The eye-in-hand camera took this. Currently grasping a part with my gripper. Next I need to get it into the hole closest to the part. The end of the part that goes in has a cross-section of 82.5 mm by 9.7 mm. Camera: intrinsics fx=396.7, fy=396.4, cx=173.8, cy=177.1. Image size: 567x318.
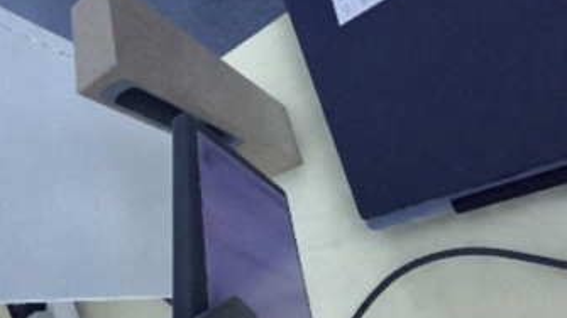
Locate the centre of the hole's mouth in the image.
[183, 122]
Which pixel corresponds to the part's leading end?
[235, 157]
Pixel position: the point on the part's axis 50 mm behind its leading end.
[247, 252]
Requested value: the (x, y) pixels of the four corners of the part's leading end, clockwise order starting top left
[172, 117], [186, 107], [285, 189], [272, 195]
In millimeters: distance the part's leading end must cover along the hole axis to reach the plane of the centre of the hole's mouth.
30.6 mm
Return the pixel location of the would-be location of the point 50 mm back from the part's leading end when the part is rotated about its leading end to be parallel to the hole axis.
[260, 260]
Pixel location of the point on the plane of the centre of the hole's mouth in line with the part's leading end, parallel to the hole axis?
[222, 104]
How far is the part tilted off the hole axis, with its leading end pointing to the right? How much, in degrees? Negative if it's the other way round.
+6
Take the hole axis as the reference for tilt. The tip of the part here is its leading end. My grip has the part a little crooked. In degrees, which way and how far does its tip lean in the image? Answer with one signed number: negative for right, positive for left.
-6°
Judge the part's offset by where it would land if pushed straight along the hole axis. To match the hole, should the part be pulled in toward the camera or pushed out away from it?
Pushed out
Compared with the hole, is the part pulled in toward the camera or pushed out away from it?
Pulled in
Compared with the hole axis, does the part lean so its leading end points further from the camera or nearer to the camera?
further
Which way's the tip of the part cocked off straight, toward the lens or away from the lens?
Away
